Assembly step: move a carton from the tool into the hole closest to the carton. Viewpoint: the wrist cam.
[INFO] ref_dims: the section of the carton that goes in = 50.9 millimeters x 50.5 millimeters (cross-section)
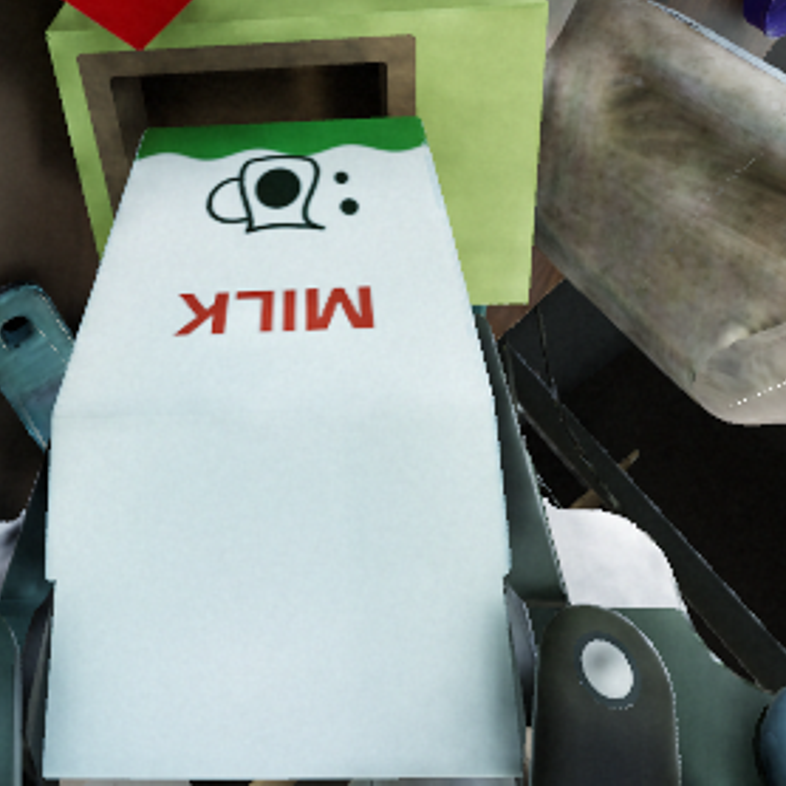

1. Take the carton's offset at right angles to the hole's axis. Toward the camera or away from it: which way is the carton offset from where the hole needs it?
Away

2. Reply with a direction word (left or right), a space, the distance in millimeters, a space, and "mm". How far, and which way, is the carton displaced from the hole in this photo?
right 6.8 mm

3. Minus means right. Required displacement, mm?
6.8 mm

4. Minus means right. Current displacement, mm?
-6.8 mm
